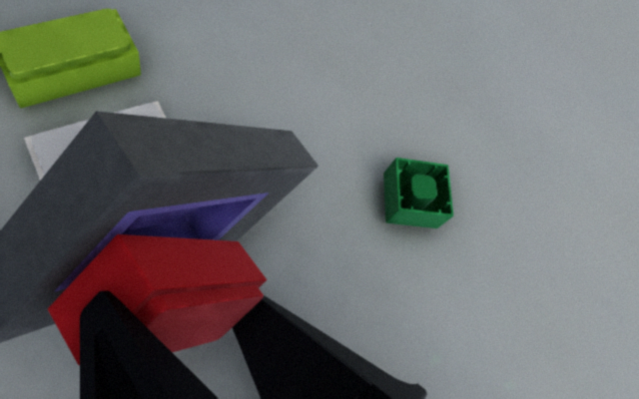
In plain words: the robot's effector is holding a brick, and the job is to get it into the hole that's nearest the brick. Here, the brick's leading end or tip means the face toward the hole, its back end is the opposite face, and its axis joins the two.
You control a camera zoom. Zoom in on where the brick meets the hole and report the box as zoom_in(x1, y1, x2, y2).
zoom_in(0, 39, 360, 399)
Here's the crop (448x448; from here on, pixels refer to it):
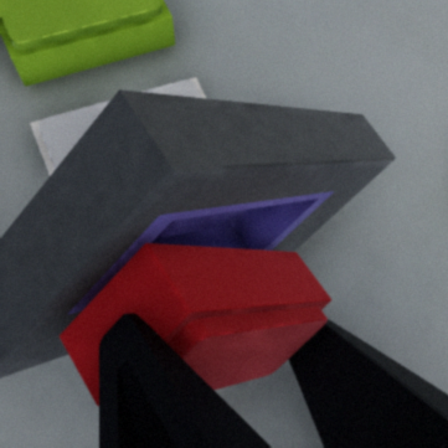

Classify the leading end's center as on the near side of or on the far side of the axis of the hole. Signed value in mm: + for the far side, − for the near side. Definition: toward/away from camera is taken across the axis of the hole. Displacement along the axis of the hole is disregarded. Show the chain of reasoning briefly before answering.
Leading end at [196, 287], hole at [222, 243]
Gap along the axis ≈ 7.9 mm
Pushed straight in, it lands at [180, 263]
Its miss has a component of 4.8 px to the near side
Scale that way ≈ 1.07 px/mm
Offset = 4.8 / 1.07 = 4.5 mm
Answer: -4.5

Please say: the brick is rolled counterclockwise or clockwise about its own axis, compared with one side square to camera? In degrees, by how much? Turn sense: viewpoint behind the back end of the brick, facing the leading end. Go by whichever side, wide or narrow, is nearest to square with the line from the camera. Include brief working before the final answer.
Across its leading end, its midline runs from [158, 325] to [234, 247]
Square to the camera, that would run from [141, 322] to [247, 254]
So it's rolled about 32° counterclockwise
Answer: counterclockwise, 32°

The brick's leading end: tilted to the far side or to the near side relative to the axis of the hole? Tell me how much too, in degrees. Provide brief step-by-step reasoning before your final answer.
If it were straight, the brick would be seen about 75° from end-on
It's seen about 67° from end-on
Its back end leans 75 - 67 = 8° to the near side, so its leading end points to the far side
Answer: far side, 8°

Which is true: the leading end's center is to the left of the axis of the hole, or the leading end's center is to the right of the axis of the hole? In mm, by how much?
left, 12.1 mm

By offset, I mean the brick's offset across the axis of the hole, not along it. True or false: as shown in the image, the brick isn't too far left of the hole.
False

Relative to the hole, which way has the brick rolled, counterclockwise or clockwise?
clockwise

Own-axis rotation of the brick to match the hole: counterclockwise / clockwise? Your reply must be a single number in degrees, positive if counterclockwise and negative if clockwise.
8
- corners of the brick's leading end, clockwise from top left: [145, 242], [296, 251], [230, 317], [57, 336]
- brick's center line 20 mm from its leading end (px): [235, 347]
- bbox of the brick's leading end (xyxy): [57, 242, 296, 336]
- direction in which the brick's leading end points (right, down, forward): [-0.61, -0.72, 0.32]
